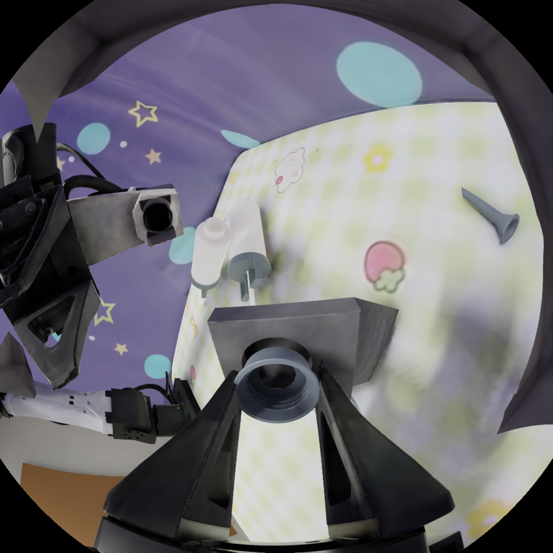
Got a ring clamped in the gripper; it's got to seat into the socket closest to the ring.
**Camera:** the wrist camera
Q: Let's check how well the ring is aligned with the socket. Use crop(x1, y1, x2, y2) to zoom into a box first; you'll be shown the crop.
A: crop(200, 320, 340, 460)
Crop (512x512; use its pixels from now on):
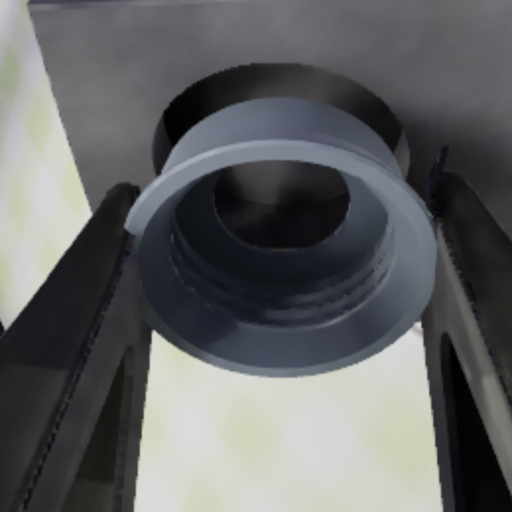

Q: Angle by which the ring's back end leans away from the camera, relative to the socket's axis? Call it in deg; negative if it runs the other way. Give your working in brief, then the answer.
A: If it were straight, the ring would be seen about 45° from end-on
It's seen about 36° from end-on
Its back end leans 45 - 36 = 9° toward the camera, so its leading end points away from the camera
Answer: -9

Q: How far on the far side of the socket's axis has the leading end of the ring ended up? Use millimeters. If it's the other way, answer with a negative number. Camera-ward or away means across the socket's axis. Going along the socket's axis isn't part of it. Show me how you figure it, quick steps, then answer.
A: Leading end at [281, 198], socket at [279, 165]
Gap along the axis ≈ 6.3 mm
Pushed straight in, it lands at [283, 165]
Its miss has a component of 0.2 px away from the camera
Scale that way ≈ 5.4 px/mm
Offset = 0.2 / 5.4 = 0.0 mm
Answer: 0.0
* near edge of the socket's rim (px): [285, 62]
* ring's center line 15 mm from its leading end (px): [279, 273]
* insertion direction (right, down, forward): [0.04, -0.35, 0.93]
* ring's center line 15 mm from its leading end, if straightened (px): [276, 288]
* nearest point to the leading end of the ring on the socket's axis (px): [277, 197]
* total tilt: 10 deg
